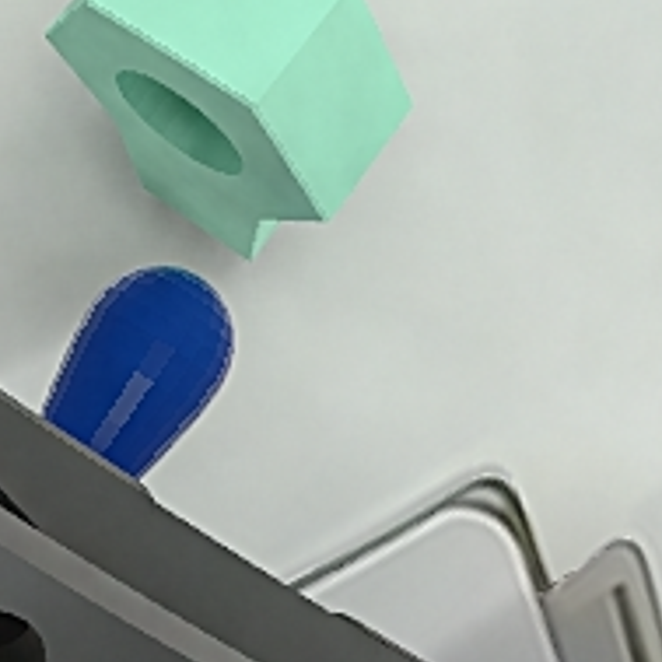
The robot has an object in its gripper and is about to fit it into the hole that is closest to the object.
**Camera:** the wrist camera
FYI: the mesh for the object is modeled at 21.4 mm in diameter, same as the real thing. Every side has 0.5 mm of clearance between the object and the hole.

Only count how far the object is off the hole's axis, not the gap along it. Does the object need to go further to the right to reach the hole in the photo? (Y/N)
N

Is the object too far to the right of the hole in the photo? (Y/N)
Y

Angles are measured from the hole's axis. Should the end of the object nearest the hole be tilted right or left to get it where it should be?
right
